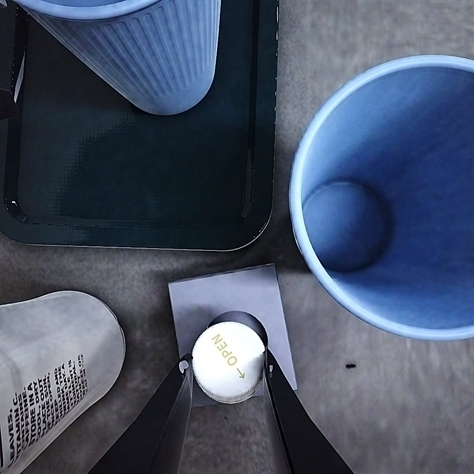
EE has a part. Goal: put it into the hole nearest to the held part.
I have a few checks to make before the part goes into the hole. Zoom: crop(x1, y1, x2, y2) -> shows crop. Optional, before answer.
crop(150, 270, 300, 420)
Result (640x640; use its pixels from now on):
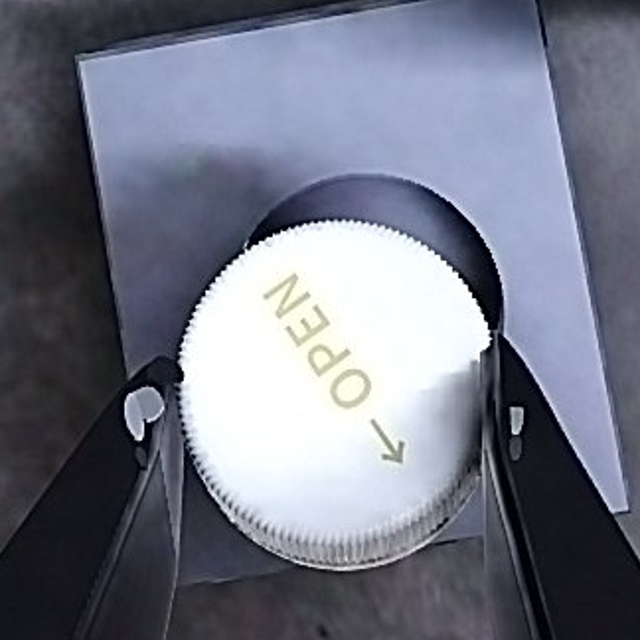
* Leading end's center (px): (345, 409)
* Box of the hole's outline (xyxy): [228, 174, 504, 453]
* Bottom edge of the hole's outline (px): (365, 454)
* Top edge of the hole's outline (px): (365, 173)
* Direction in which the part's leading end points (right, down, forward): [0.05, 0.51, 0.86]
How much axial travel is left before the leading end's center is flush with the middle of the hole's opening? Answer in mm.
Can't tell exactly from nearly end-on: about 14 to 34 mm. A side view would settle it.
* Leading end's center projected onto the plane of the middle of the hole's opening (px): (354, 355)
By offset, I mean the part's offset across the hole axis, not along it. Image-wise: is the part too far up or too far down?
Too far down
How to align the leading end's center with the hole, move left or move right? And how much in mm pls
Right, 1 mm
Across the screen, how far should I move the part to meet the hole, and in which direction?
1 mm to the right
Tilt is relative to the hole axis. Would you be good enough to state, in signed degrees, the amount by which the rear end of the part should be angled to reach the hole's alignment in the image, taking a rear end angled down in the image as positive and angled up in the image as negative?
+28°
